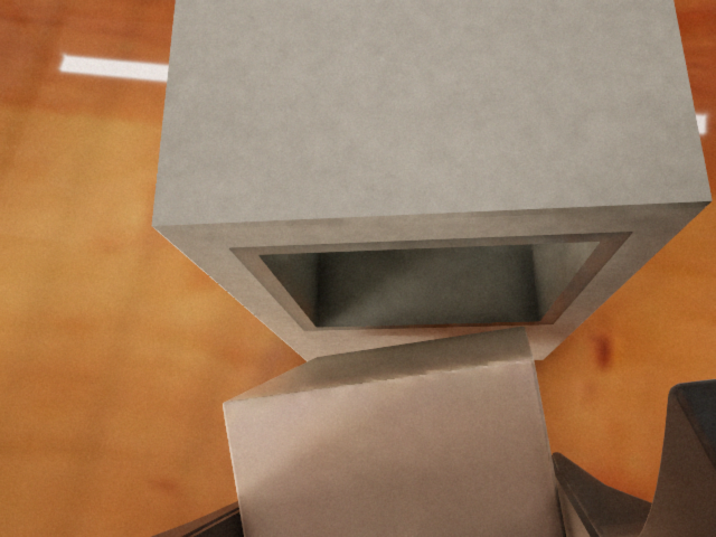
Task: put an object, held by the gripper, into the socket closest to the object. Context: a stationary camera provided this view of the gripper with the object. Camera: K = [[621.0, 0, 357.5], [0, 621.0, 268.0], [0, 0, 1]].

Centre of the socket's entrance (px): (425, 294)
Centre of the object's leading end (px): (396, 358)
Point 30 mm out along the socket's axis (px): (430, 431)
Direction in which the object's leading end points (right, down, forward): [-0.17, -0.98, 0.03]
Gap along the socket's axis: 13.4 mm
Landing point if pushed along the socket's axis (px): (395, 301)
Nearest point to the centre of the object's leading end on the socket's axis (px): (427, 353)
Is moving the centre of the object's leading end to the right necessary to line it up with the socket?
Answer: Yes
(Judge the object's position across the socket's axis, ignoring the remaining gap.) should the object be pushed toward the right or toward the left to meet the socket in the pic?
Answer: toward the right
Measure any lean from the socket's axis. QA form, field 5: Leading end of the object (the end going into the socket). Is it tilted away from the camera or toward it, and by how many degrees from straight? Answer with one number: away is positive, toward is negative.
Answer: -16.5°
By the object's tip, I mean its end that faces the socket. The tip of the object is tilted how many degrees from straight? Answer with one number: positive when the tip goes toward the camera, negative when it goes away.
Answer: +16.5°
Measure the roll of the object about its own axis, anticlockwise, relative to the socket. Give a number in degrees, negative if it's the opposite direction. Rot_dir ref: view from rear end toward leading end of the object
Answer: +9.0
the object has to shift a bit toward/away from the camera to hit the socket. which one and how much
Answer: toward, 5.3 mm
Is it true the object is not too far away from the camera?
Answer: No
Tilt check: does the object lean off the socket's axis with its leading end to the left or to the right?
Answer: Left
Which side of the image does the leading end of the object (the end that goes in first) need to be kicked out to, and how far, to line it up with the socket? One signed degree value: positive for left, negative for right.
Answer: -8.3°
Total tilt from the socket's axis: 18.4°
